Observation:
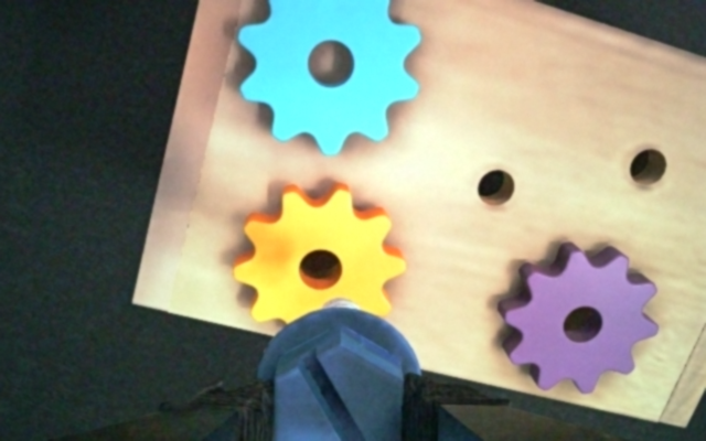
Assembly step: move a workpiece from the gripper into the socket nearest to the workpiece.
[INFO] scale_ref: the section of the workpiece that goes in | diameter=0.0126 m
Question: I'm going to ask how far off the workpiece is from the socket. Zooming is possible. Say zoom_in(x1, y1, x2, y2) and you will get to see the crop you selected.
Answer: zoom_in(220, 211, 450, 441)
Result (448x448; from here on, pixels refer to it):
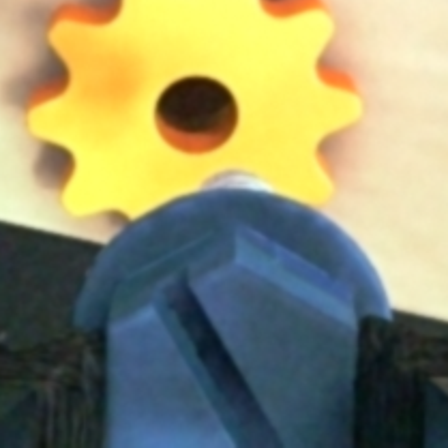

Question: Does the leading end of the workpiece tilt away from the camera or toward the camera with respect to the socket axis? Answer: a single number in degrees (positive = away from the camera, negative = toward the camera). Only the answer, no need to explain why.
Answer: +8.3

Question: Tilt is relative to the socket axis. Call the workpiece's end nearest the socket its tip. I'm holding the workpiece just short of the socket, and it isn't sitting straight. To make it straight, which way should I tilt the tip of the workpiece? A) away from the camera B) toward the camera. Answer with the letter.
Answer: B

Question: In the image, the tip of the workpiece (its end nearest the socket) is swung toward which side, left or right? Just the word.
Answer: right

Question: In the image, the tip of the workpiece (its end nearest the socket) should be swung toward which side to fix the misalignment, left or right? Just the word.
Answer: left

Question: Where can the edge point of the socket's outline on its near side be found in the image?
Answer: [191, 76]

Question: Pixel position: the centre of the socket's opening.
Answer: [196, 115]

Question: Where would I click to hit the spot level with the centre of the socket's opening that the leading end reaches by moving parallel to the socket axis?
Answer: [219, 127]

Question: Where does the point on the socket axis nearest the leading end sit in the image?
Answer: [204, 193]

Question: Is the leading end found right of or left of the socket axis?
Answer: right

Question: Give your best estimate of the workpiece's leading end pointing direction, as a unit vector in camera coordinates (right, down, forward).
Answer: [-0.01, -0.17, 0.99]

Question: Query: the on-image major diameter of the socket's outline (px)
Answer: 84 px

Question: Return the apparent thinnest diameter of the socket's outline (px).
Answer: 77 px

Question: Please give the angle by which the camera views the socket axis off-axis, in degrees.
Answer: 22.0°

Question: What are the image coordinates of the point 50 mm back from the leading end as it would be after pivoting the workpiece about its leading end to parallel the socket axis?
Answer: [261, 416]

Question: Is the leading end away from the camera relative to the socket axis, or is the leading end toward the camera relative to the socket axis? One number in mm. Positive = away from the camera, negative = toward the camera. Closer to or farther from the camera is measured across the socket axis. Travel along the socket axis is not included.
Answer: +2.5

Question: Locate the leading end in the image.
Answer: [230, 205]
